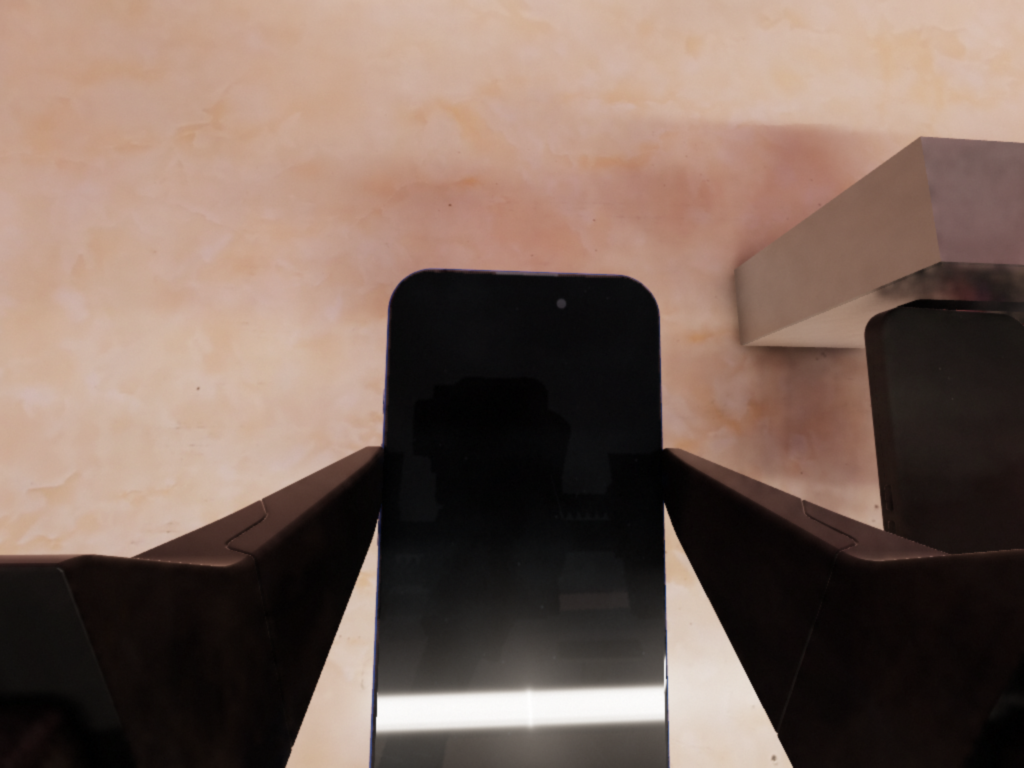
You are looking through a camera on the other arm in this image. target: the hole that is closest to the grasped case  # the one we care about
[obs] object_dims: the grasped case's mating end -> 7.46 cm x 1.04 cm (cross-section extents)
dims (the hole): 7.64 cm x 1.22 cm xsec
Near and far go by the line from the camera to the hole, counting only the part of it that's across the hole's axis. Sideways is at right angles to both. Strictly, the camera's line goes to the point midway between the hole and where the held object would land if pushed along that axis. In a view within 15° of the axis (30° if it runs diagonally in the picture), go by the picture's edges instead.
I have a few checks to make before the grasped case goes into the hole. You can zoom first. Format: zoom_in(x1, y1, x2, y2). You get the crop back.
zoom_in(614, 190, 1024, 600)
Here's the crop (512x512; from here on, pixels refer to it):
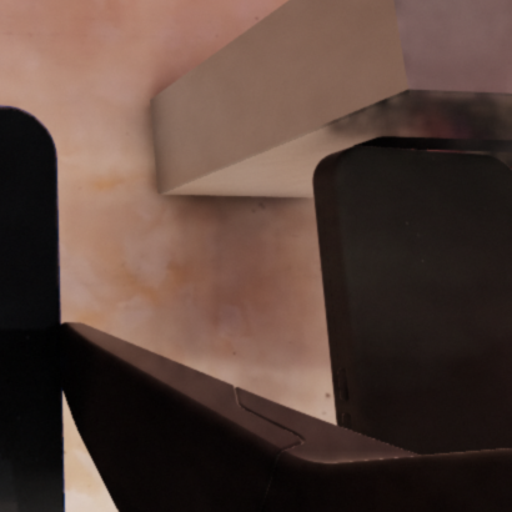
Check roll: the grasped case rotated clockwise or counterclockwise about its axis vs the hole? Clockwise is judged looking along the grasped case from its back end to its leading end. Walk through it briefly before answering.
Across its leading end, its midline runs from [396, 157] to [427, 148]
Matched to the hole, that would run from [397, 157] to [426, 148]
So it's rolled about 2° clockwise
Final answer: Clockwise
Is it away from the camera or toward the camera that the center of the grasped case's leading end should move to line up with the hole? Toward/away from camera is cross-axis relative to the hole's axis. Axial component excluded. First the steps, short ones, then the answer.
Leading end at [411, 153], hole at [458, 144]
Gap along the axis ≈ 5.0 mm
Pushed straight in, it lands at [409, 140]
Its miss has a component of 12.8 px toward the camera
Scale that way ≈ 0.63 px/mm
Offset = 12.8 / 0.63 = 20.3 mm
Final answer: Away
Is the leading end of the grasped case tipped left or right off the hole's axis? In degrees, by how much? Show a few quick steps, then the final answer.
Leading end at [411, 153]
50 mm back along its center line: [429, 289]
If it were straight, that would be at [433, 289]
The difference has a component of 4.2 px left
At about 4.05 px/mm, that's 4.2 / 4.05 = 1.0 mm
Its back end leans asin(1.0 / 50) = 1° that way, so its leading end points right
Final answer: Right, 1°
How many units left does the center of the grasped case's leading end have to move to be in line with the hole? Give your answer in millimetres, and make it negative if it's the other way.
-12.1
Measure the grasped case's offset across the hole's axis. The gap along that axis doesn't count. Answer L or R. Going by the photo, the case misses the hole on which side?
L
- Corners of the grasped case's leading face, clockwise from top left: [323, 152], [350, 143], [501, 153], [468, 162]
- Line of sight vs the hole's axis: 77°
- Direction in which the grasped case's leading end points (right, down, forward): [0.03, -0.99, 0.15]
